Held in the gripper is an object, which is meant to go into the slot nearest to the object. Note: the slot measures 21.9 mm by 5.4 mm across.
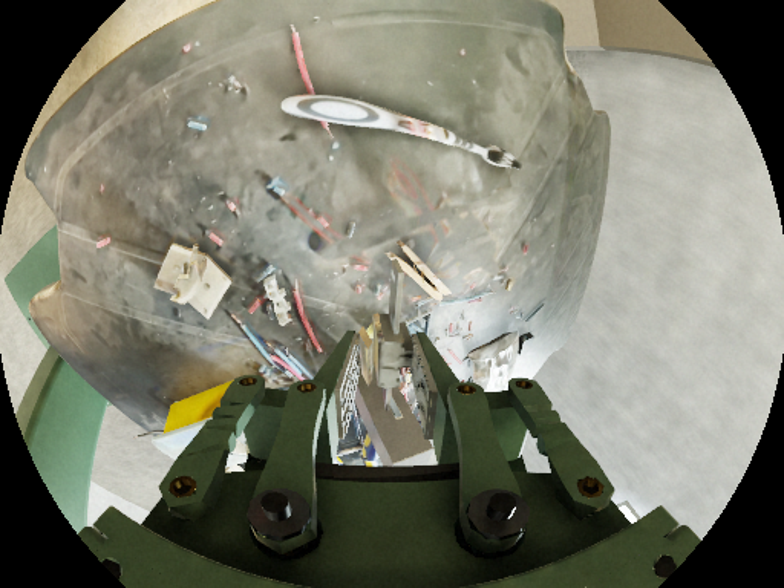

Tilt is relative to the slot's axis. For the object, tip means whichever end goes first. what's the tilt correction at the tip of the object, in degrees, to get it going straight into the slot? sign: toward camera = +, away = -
-6°
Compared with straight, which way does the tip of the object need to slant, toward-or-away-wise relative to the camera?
Away from the camera
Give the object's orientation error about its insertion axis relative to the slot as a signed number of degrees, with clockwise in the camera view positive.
14°
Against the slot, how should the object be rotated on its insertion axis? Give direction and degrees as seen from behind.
Anticlockwise 14°
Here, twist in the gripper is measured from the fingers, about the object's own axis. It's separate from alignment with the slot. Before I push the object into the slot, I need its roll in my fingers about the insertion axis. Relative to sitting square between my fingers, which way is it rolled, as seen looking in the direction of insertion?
Counterclockwise
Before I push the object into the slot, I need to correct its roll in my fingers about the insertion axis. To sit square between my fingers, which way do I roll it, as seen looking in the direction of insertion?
Clockwise
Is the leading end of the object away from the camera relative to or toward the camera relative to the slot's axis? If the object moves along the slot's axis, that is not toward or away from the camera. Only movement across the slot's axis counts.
toward
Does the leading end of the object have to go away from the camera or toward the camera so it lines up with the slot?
away
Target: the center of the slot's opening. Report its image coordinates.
(393, 406)
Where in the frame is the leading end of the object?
(385, 400)
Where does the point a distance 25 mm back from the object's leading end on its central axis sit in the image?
(387, 375)
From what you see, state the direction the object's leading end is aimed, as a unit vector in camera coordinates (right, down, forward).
[-0.06, 0.89, 0.45]
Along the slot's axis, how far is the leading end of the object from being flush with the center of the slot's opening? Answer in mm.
23.0 mm
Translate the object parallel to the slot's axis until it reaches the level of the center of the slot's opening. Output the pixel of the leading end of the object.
(384, 417)
